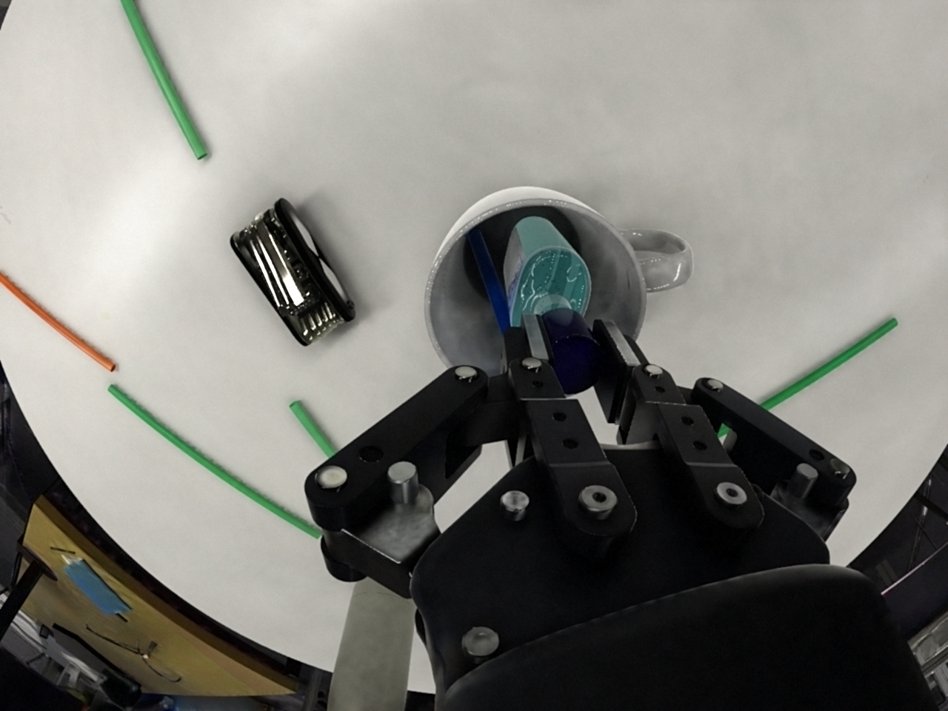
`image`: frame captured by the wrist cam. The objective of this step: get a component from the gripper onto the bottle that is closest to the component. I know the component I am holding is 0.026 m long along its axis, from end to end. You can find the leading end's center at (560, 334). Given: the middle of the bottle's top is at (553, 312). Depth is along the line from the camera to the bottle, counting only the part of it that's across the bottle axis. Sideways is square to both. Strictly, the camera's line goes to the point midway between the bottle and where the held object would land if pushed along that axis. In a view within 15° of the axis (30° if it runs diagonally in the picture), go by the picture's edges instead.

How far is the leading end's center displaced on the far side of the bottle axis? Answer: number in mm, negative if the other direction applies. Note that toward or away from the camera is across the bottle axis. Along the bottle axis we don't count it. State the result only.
+4.1
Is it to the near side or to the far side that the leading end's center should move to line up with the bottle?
Near side
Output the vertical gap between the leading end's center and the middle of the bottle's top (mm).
12.5 mm
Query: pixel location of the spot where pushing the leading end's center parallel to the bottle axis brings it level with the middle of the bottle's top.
(555, 321)
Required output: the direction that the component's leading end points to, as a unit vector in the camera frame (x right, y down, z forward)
[0.01, -0.46, 0.89]
